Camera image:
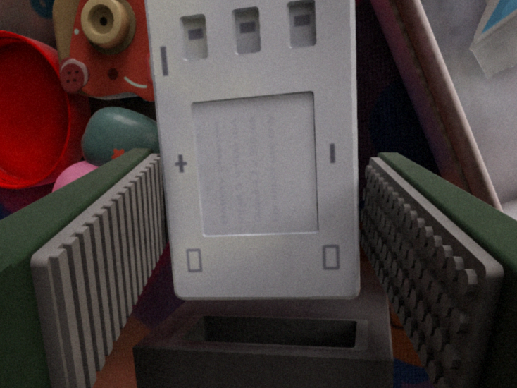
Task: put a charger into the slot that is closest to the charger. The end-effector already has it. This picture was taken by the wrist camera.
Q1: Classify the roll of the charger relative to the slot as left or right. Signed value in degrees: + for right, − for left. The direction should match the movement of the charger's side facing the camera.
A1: 2

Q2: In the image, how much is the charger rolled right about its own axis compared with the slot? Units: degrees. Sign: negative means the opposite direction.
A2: 2

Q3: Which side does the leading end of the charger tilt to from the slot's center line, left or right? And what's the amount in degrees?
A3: right, 1°

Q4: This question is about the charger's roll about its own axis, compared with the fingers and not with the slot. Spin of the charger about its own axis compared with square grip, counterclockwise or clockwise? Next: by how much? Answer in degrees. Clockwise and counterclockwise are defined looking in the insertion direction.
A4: clockwise, 10°

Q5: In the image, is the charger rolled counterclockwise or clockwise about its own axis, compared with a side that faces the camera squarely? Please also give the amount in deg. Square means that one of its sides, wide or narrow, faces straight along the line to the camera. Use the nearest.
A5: clockwise, 11°

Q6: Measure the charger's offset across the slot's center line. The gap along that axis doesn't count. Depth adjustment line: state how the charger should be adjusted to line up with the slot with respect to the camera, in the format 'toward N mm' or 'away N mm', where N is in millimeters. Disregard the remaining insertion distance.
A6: away 7.6 mm

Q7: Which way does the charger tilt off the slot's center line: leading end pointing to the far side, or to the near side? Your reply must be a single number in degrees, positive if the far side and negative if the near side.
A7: -1

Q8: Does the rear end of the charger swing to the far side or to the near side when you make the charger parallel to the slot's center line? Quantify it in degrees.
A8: near side, 1°

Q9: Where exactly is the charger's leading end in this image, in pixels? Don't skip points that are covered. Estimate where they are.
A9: (269, 290)

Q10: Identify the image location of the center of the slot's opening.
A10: (270, 330)

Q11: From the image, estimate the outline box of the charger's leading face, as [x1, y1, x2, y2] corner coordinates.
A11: [174, 280, 359, 301]

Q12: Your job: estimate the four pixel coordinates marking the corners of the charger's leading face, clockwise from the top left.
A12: (174, 301), (197, 282), (359, 280), (359, 300)

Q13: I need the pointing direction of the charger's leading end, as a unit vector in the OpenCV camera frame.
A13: [0.07, 0.97, 0.22]

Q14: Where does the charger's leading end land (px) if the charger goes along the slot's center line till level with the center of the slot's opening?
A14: (271, 340)
